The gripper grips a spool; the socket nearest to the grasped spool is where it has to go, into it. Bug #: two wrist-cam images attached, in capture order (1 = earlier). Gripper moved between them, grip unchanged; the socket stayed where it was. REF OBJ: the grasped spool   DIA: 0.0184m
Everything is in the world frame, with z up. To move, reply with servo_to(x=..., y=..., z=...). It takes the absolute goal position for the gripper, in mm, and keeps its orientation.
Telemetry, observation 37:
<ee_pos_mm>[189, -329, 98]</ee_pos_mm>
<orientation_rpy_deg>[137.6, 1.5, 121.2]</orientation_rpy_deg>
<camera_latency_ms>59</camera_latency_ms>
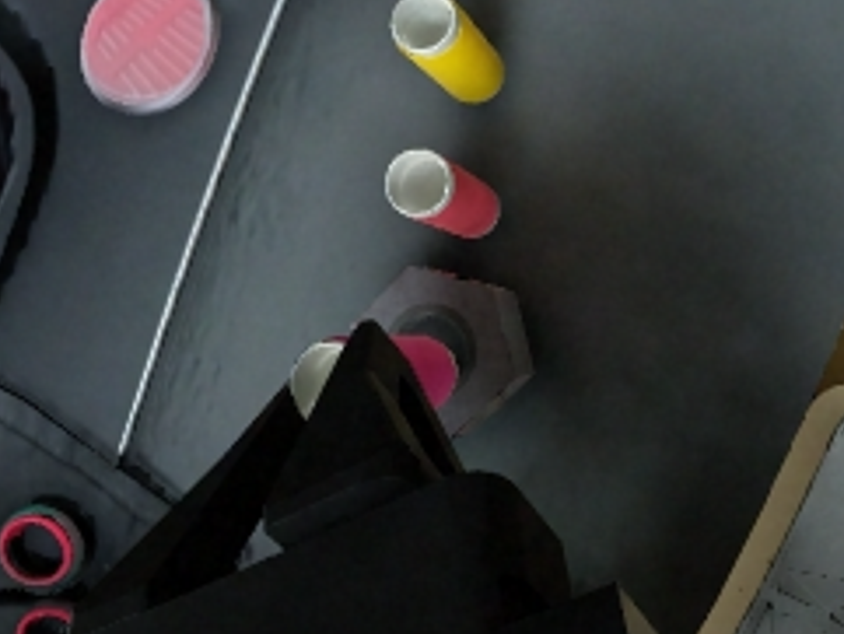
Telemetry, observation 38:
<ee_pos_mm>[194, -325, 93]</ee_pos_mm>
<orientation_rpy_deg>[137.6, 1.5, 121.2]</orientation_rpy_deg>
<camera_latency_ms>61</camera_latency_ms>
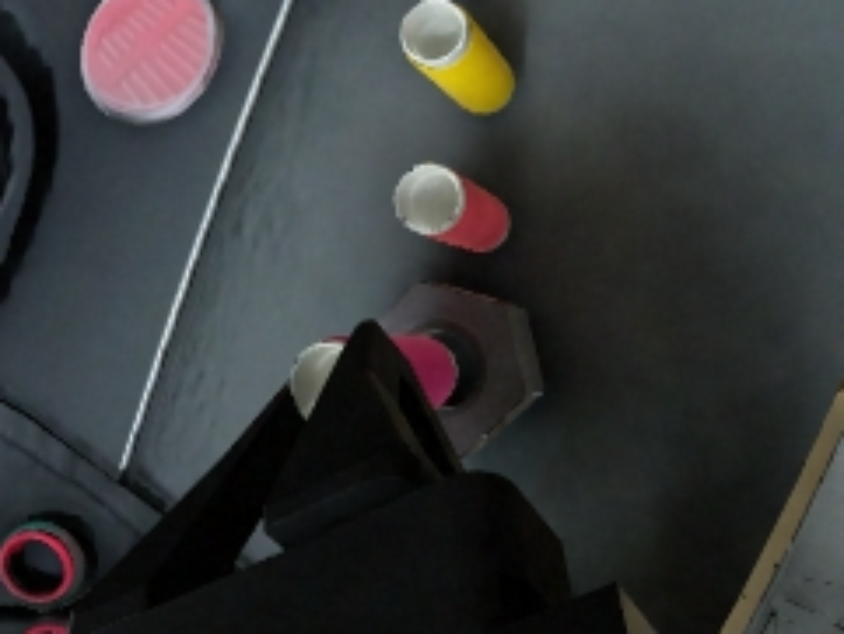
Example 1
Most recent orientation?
[137.6, 1.5, 121.2]
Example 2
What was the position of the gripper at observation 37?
[189, -329, 98]
